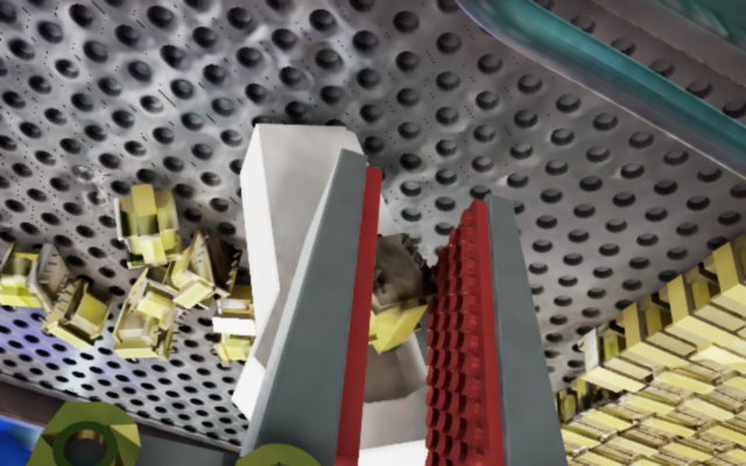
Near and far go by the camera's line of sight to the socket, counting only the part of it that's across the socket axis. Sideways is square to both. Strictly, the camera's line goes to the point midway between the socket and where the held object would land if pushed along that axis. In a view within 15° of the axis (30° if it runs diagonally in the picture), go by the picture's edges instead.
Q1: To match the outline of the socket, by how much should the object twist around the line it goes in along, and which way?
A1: Clockwise, 11°.

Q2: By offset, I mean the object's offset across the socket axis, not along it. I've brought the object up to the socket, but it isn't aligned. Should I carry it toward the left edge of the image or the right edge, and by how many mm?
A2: The right edge, 3.4 mm

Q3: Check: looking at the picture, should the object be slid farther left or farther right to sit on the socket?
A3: Farther right

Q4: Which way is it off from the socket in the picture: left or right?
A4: Left

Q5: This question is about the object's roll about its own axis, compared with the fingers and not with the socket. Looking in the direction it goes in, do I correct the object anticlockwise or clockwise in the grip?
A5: clockwise

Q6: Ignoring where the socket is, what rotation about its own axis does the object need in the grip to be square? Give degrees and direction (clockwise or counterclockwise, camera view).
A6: 34° clockwise

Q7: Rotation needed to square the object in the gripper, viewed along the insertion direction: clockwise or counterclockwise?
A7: Clockwise

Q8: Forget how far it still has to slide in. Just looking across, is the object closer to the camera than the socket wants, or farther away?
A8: farther away

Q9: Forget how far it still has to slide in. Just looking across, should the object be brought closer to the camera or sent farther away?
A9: closer

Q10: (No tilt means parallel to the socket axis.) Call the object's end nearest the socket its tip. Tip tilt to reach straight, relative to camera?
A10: 8° away from the camera.

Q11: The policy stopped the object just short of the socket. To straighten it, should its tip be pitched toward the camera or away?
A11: Its tip should be pitched away from the camera.
